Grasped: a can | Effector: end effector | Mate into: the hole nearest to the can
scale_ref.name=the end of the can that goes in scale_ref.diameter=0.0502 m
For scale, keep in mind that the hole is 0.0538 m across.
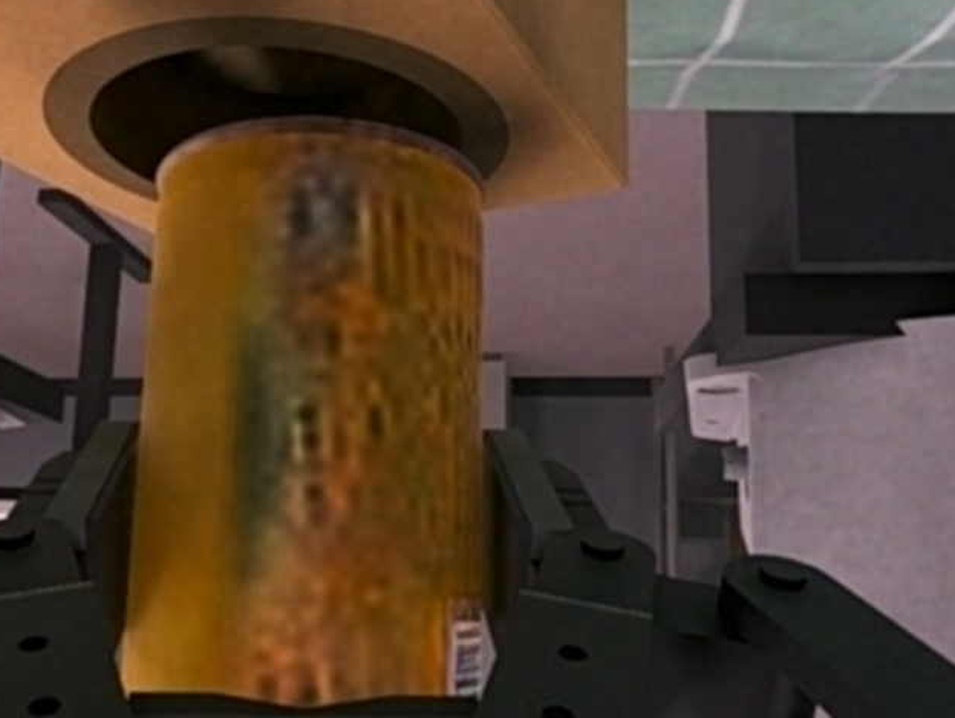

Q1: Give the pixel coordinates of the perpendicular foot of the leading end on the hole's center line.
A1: [277, 162]

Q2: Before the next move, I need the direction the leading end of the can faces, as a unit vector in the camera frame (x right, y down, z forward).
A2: [0.03, -0.98, 0.18]

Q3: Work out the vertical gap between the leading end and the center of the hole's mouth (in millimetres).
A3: 3 mm

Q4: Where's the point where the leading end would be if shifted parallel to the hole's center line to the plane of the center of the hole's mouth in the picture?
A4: [322, 172]

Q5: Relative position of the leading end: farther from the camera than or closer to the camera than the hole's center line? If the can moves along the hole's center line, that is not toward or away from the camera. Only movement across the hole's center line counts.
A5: farther

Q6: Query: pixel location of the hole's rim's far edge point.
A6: [278, 212]

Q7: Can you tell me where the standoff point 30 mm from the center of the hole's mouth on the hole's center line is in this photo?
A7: [267, 344]

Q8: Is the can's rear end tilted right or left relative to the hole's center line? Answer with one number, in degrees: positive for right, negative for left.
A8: 0

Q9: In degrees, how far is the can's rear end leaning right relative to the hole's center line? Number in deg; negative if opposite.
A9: 0

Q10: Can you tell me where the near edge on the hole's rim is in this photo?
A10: [278, 46]

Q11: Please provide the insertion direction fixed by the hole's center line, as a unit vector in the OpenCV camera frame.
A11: [0.04, -0.98, 0.18]

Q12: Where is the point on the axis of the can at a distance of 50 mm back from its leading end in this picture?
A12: [309, 514]

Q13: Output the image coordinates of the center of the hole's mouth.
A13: [278, 144]

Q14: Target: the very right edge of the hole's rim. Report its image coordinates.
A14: [461, 156]

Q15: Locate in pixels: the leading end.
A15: [322, 189]
